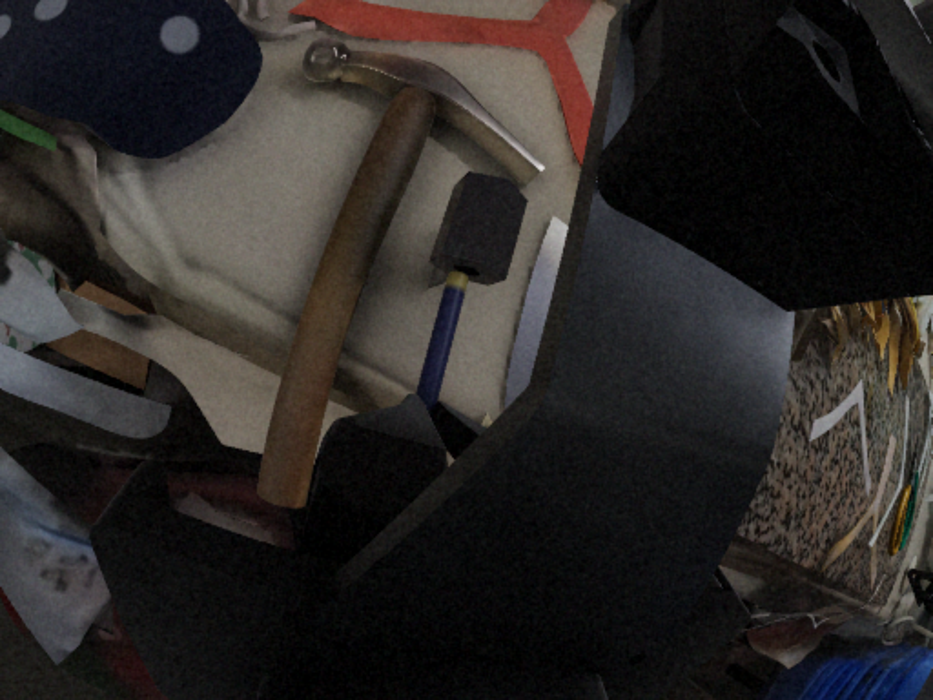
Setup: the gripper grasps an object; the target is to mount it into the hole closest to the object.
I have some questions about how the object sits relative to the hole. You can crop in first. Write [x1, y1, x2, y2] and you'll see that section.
[380, 190, 570, 380]
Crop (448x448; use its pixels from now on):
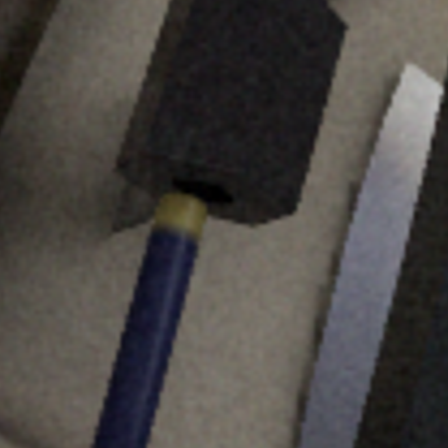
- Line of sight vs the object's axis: 66°
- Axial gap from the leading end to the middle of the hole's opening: 3.2 mm
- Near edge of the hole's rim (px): (205, 182)
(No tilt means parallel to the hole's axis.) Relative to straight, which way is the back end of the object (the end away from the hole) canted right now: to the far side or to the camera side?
Camera side
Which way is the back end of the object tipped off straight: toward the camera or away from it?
The back end is tipped toward the camera.
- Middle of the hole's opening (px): (202, 191)
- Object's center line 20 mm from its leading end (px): (153, 318)
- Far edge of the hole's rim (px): (199, 200)
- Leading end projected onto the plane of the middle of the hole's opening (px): (190, 183)
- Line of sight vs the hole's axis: 73°
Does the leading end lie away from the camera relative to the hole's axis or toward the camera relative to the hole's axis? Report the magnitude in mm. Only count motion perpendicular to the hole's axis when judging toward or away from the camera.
Unclear from this view: somewhere between 7.0 mm toward and 3.0 mm away. I'd look again from closer, or from another side.
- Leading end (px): (184, 201)
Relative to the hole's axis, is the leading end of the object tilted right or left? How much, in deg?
2° left
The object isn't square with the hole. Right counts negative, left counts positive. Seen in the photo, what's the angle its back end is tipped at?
-2°
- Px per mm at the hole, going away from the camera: 1.8
